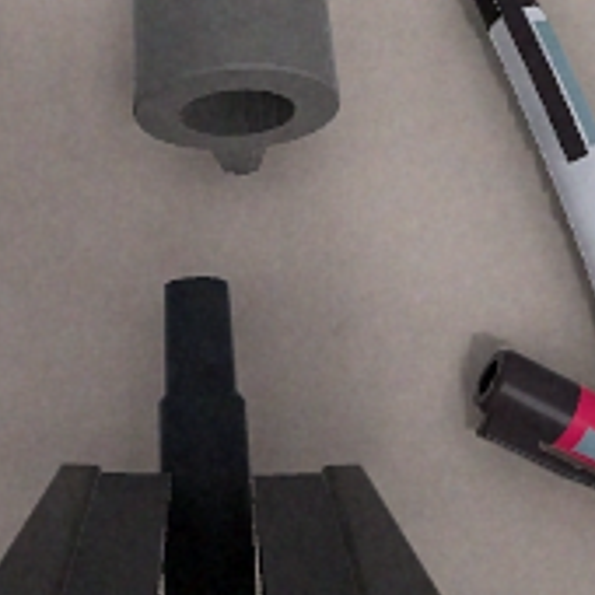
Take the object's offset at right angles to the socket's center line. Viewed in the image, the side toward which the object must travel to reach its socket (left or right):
Right
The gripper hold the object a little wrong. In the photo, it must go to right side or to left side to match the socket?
Right side
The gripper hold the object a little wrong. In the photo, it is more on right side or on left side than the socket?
Left side
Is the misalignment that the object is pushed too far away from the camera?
No
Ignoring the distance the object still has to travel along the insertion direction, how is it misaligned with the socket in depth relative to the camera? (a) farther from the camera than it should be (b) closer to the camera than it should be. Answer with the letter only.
b
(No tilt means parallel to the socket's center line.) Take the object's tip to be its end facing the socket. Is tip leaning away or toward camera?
away
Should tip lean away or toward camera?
toward
